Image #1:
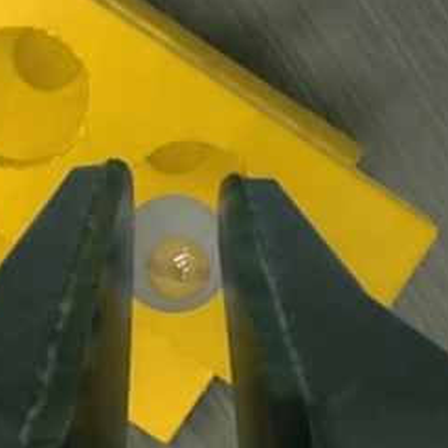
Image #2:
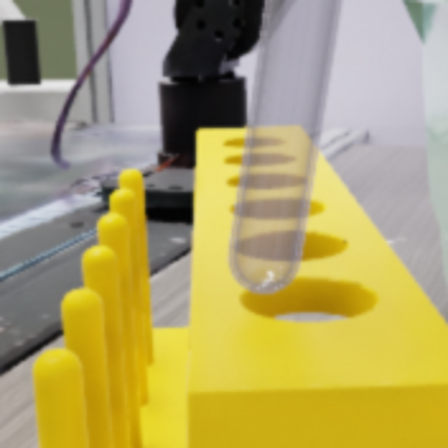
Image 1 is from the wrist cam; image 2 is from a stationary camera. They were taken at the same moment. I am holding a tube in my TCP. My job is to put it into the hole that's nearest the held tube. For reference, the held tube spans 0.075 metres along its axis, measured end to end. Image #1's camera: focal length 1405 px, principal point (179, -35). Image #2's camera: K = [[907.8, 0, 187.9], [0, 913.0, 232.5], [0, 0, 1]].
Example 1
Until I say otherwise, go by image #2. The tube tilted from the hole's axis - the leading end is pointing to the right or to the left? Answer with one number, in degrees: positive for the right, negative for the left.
-10

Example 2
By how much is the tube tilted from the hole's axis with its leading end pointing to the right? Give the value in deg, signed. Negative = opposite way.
-10

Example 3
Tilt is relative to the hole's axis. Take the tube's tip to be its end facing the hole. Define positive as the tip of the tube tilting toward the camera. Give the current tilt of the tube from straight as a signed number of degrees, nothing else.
11

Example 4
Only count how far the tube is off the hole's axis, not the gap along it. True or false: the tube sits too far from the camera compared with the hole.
False

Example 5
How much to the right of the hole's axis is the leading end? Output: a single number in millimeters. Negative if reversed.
-8

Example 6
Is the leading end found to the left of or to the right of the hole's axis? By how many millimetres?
8 mm left
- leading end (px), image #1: (178, 269)
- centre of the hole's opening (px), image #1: (190, 210)
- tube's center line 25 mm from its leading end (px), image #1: (177, 265)
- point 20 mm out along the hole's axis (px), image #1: (196, 238)
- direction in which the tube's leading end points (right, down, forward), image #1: [0.01, 0.23, 0.97]
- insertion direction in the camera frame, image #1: [-0.04, -0.02, 1.00]
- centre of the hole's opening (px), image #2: (308, 297)
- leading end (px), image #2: (258, 293)
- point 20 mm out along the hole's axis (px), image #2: (307, 175)
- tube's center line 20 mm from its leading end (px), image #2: (278, 167)
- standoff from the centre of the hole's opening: 2 mm
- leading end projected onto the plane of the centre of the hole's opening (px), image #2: (259, 306)
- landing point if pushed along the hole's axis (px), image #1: (178, 266)

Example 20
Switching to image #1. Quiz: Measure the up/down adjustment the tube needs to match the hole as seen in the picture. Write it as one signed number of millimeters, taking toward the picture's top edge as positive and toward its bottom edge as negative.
+9 mm

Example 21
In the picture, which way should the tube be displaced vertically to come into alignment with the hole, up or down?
Up
